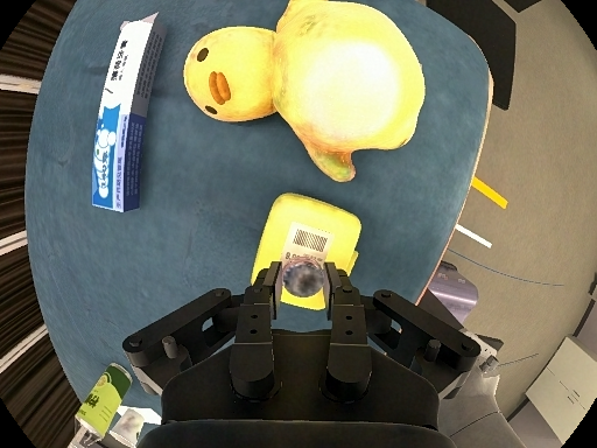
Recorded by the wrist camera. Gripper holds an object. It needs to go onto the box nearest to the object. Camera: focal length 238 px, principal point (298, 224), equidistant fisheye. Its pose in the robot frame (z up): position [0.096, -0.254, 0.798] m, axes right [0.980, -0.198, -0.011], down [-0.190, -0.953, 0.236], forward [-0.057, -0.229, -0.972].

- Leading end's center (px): (302, 274)
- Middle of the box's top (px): (304, 260)
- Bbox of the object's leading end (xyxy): [281, 256, 323, 291]
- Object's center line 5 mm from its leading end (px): (302, 278)
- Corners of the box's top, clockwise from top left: (281, 203), (356, 228), (323, 307), (255, 288)
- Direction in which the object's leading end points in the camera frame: [0.03, -0.30, 0.95]
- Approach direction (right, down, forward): [0.01, -0.24, 0.97]
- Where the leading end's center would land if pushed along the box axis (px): (302, 261)
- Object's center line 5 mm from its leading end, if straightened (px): (302, 278)

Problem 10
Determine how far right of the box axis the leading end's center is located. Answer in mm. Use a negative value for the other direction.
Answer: -1.3

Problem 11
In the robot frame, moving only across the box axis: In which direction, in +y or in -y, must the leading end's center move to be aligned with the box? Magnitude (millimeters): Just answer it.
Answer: +y, 1.0 mm

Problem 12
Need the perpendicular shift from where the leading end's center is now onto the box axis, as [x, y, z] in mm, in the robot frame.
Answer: [1.5, 1.0, 0.0]

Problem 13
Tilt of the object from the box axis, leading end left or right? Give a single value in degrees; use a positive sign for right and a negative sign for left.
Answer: 1

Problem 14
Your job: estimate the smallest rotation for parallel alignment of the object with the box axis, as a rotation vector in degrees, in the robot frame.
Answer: [-4, 2, 0]

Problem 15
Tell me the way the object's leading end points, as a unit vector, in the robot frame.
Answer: [0.03, 0.07, -1.00]
